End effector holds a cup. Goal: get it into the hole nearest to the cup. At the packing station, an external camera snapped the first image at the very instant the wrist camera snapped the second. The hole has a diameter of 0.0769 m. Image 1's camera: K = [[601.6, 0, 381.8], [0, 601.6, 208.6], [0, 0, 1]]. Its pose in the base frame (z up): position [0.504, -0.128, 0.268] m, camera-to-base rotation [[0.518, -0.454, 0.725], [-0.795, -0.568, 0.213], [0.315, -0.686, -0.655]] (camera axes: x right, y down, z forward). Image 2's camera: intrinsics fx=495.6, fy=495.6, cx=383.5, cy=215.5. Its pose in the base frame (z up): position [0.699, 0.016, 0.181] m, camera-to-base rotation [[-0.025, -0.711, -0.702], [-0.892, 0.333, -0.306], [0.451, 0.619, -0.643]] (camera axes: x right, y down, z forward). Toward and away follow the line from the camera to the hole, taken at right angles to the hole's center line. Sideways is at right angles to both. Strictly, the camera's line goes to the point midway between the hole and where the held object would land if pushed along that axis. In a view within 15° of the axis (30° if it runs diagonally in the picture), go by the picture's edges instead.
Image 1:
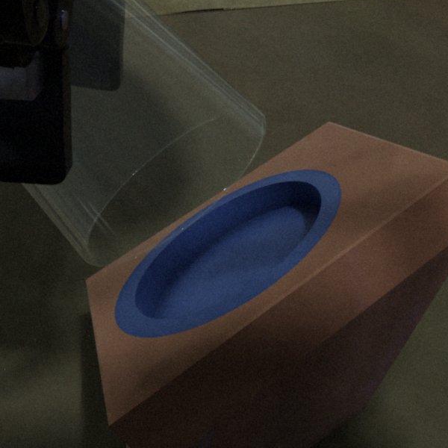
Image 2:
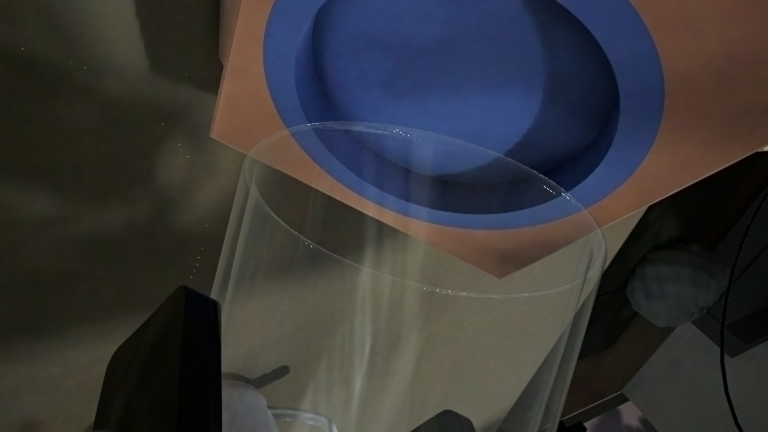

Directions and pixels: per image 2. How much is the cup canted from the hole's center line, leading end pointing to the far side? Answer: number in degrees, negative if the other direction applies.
-8
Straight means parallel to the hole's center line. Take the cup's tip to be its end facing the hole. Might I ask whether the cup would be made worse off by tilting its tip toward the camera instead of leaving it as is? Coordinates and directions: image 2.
Yes
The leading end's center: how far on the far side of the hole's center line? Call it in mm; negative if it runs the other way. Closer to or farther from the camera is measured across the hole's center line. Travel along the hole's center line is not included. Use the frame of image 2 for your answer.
+3.4
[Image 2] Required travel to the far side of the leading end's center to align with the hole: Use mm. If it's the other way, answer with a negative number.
-3.4
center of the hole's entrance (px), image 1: (228, 242)
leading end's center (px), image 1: (175, 181)
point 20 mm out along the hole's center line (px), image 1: (198, 199)
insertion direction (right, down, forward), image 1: [0.41, 0.79, 0.47]
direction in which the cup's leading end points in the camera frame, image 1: [0.48, 0.69, 0.55]
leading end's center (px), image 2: (414, 230)
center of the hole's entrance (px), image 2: (444, 119)
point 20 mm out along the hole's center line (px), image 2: (425, 183)
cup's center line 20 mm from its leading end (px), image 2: (390, 319)
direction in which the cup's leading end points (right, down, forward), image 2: [0.26, -0.88, 0.40]
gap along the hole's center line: 30.6 mm
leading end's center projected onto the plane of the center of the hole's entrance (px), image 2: (444, 129)
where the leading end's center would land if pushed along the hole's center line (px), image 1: (222, 248)
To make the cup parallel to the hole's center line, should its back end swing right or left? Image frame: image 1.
right
